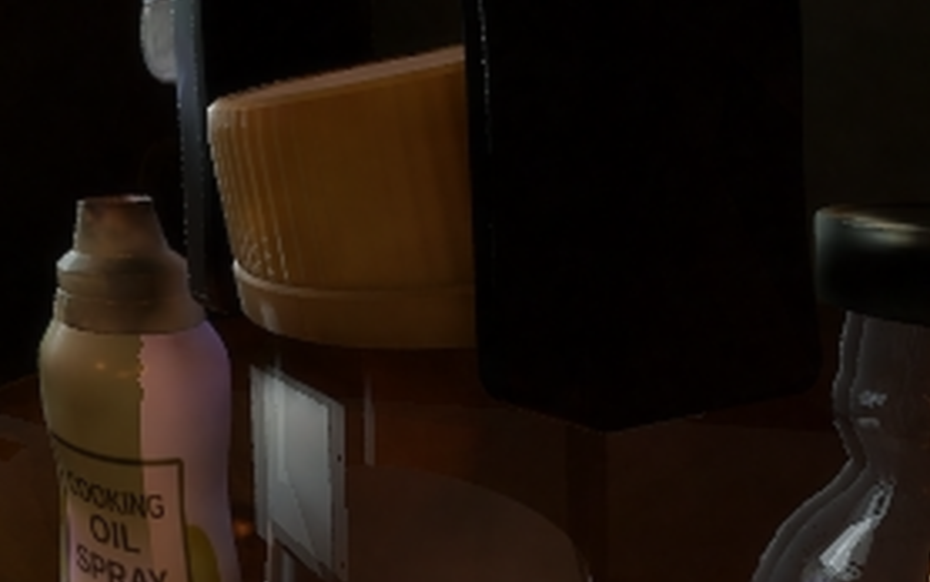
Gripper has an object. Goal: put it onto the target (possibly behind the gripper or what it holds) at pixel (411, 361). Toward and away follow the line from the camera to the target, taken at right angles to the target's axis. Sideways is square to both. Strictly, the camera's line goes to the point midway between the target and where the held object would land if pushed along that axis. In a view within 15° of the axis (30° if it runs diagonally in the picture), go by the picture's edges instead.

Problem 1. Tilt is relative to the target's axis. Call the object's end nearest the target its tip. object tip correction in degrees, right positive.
-8
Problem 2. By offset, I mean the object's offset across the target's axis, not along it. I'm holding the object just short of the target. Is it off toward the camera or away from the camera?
It's off away from the camera.
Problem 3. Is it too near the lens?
No
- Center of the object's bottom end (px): (431, 280)
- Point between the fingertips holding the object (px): (422, 344)
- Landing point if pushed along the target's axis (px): (433, 355)
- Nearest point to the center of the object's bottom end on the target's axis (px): (409, 285)
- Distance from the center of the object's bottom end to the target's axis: 3.0 mm
